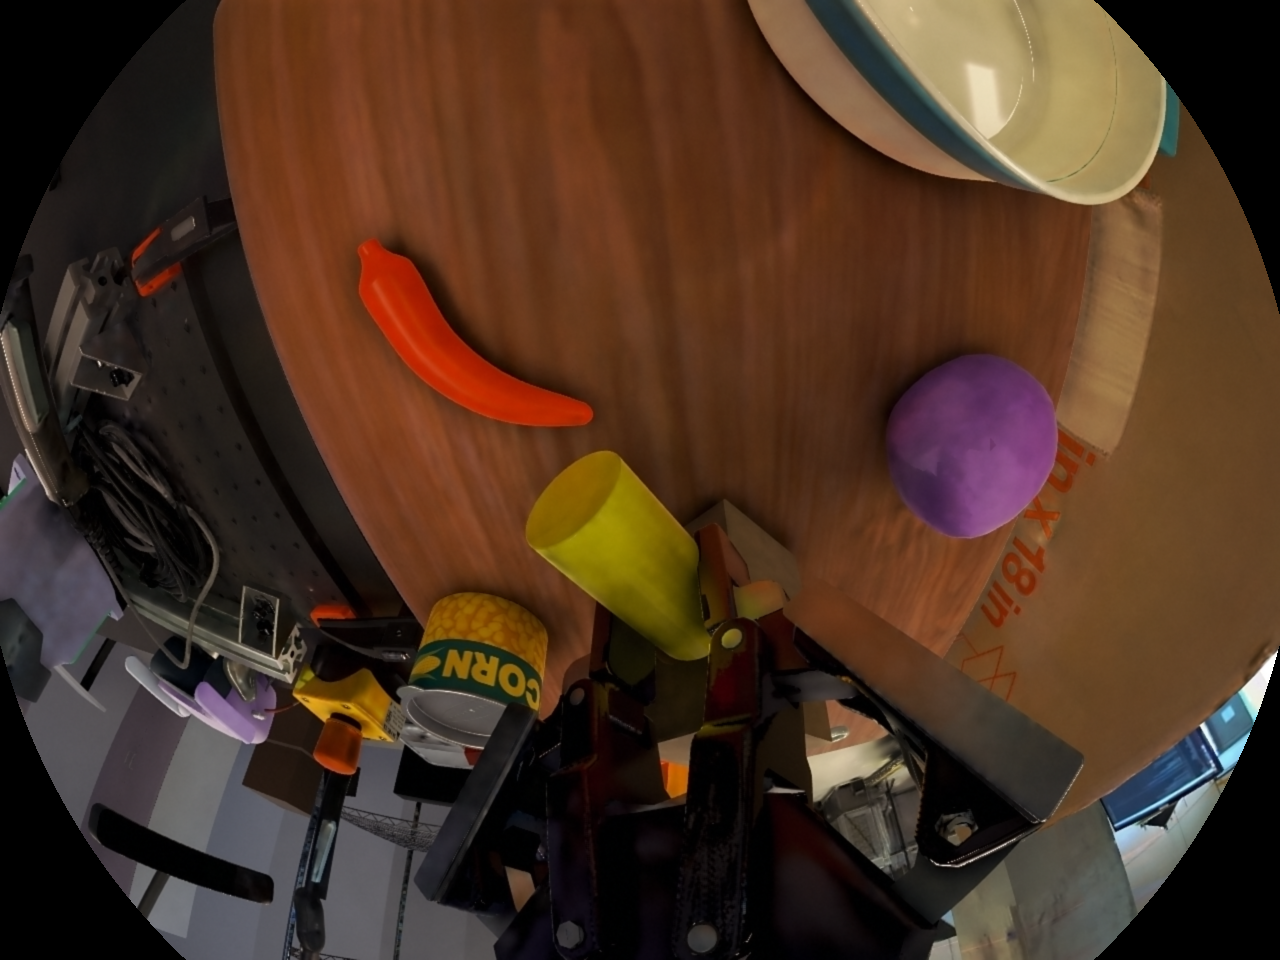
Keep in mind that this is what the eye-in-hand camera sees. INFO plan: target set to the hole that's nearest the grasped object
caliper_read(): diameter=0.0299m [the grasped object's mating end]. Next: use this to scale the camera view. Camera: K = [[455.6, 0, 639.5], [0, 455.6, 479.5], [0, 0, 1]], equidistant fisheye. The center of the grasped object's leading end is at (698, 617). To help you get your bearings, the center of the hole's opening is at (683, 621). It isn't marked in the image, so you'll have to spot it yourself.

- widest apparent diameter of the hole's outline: 91 px
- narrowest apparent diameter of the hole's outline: 57 px
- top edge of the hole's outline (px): (706, 581)
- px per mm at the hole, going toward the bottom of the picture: 3.0
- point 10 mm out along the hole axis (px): (662, 609)
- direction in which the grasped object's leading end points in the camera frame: [0.58, 0.64, 0.50]
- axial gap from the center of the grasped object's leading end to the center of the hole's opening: 5.4 mm
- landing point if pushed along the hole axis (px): (709, 623)
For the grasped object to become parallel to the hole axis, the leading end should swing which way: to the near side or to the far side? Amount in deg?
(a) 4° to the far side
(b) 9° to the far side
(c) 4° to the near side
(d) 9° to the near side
d
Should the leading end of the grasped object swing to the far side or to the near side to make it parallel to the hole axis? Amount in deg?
near side, 9°
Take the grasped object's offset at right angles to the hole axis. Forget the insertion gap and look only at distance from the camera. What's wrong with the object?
Too close to the camera.
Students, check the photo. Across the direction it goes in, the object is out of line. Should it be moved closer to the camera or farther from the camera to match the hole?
Farther
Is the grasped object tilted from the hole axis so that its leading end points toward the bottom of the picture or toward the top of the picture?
down
